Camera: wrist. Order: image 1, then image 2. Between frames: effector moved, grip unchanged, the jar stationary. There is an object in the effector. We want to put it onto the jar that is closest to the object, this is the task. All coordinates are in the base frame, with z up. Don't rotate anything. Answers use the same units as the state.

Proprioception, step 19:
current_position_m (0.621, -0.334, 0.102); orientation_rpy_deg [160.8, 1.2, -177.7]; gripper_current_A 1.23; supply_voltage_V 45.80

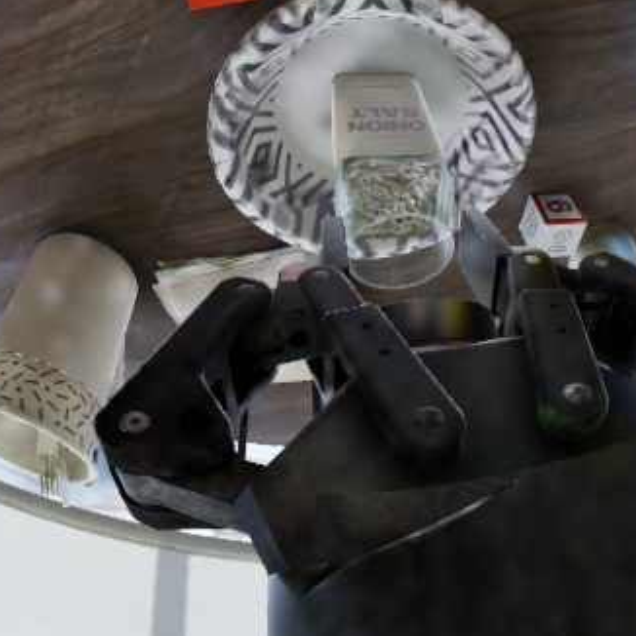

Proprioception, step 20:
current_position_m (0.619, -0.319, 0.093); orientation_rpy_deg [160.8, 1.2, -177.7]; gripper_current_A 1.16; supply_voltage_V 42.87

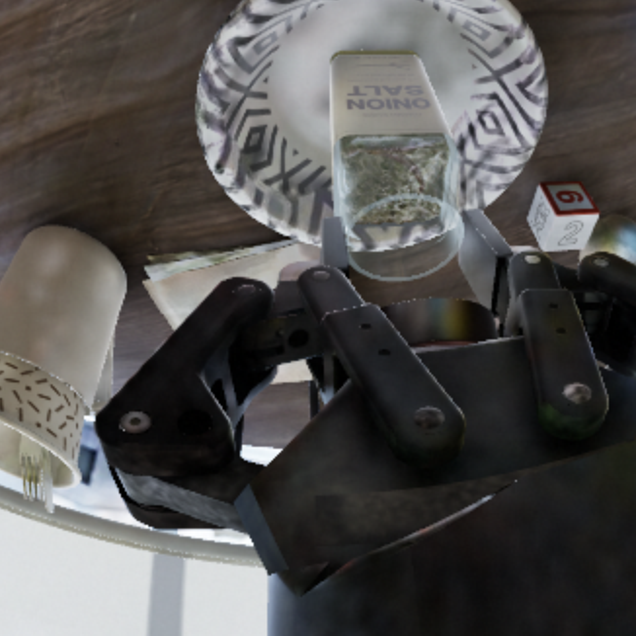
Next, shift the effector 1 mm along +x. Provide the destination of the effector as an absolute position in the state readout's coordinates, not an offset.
(0.620, -0.319, 0.093)
